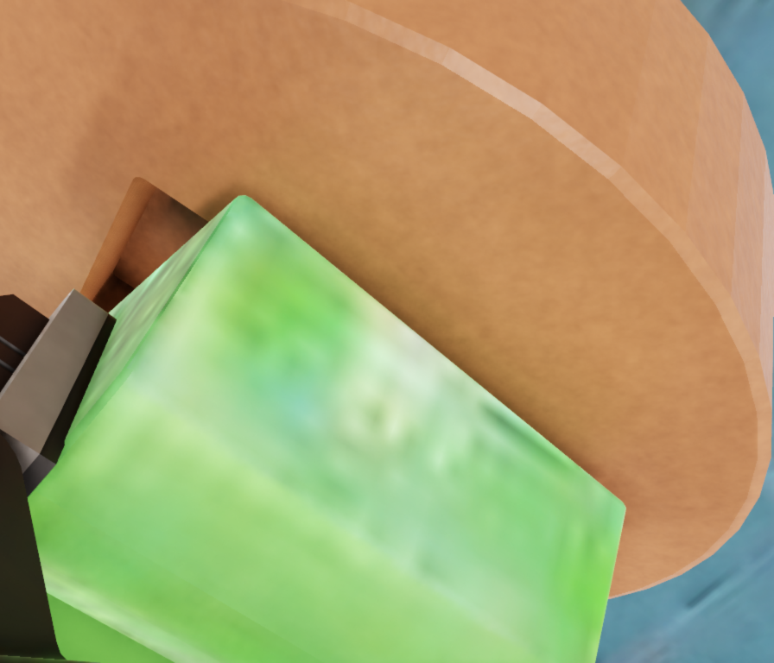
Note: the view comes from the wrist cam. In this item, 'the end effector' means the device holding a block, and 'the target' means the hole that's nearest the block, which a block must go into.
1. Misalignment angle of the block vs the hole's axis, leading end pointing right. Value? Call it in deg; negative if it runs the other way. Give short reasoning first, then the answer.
Leading end at [318, 412]
30 mm back along its center line: [225, 609]
If it were straight, that would be at [232, 609]
The difference has a component of 5.5 px left
At about 8.08 px/mm, that's 5.5 / 8.08 = 0.7 mm
Its back end leans asin(0.7 / 30) = 1° that way, so its leading end points right
Final answer: 1
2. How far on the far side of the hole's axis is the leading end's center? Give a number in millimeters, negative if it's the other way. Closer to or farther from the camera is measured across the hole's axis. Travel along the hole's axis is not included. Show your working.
Leading end at [318, 412], hole at [261, 401]
Gap along the axis ≈ 3.0 mm
Pushed straight in, it lands at [325, 395]
Its miss has a component of 32.2 px to the near side
Scale that way ≈ 3.19 px/mm
Offset = 32.2 / 3.19 = 10.1 mm
Final answer: -10.1
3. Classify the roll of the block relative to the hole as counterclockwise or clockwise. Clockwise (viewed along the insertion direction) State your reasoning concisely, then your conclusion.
Across its leading end, its midline runs from [140, 281] to [467, 520]
Matched to the hole, that would run from [131, 292] to [485, 517]
So it's rolled about 8° clockwise
Final answer: clockwise
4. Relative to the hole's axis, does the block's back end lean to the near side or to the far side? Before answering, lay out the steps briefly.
If it were straight, the block would be seen about 61° from end-on
It's seen about 65° from end-on
Its back end leans 65 - 61 = 4° to the far side, so its leading end points to the near side
Final answer: far side
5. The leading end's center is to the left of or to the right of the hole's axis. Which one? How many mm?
right, 8.4 mm
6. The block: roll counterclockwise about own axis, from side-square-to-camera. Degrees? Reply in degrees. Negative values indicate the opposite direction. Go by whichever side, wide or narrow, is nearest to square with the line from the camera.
-24
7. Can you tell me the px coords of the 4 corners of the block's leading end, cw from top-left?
[75, 340], [244, 186], [631, 504], [357, 531]
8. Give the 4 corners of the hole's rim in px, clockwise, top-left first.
[135, 173], [552, 451], [335, 535], [46, 364]
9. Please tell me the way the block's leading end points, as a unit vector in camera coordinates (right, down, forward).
[0.38, -0.77, 0.52]
